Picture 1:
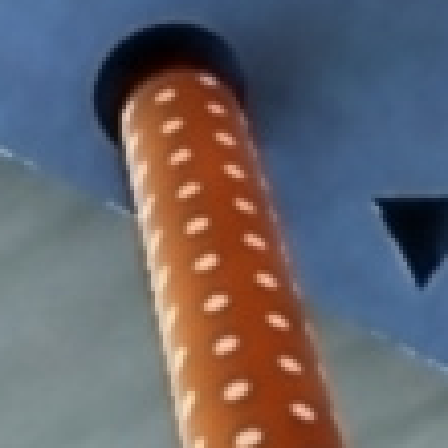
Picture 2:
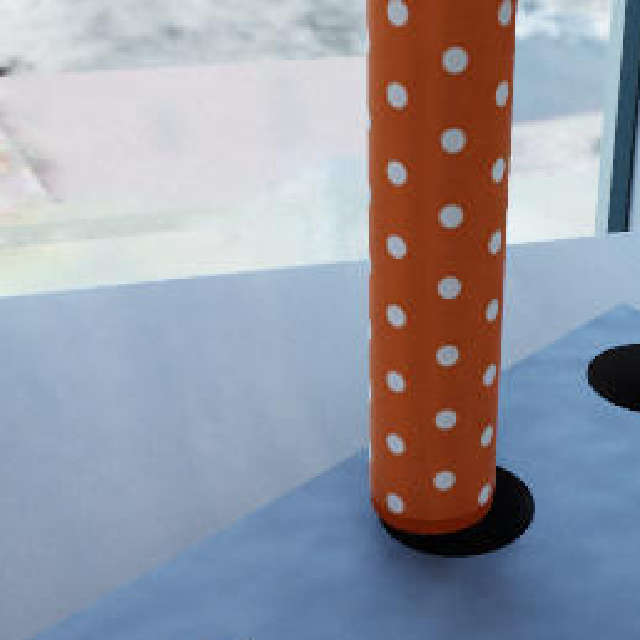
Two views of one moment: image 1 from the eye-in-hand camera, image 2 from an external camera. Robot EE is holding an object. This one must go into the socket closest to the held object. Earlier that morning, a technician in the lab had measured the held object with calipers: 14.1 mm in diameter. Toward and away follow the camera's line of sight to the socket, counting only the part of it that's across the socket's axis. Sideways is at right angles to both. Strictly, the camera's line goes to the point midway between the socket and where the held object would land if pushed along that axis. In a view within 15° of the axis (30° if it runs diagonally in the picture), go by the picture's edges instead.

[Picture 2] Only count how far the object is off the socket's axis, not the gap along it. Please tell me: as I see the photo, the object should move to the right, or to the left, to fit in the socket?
To the right

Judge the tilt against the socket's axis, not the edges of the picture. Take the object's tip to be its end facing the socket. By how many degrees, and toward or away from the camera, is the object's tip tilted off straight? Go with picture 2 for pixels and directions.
3.1 degrees, toward the camera.

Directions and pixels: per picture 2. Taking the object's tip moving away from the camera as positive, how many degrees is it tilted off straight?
-3.1°
